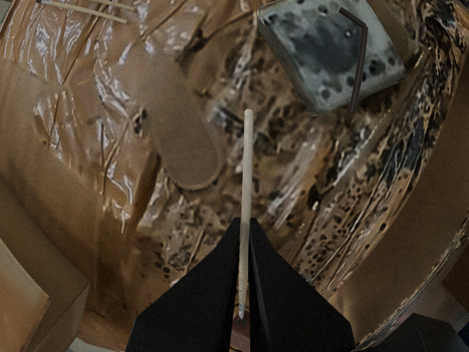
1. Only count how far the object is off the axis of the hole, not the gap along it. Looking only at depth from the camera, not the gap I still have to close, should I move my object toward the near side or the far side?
Toward the far side.

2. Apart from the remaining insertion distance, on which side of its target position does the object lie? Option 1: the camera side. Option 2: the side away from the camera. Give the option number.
1

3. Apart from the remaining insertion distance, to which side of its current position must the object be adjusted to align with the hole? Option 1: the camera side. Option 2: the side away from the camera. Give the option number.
2

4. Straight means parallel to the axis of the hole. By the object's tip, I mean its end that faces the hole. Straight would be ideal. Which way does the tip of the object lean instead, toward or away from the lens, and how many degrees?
Away from the lens, 1.8°

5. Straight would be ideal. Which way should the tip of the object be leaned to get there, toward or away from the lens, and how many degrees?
Toward the lens, 1.8°

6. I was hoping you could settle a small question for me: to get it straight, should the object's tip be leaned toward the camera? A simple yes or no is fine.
Yes
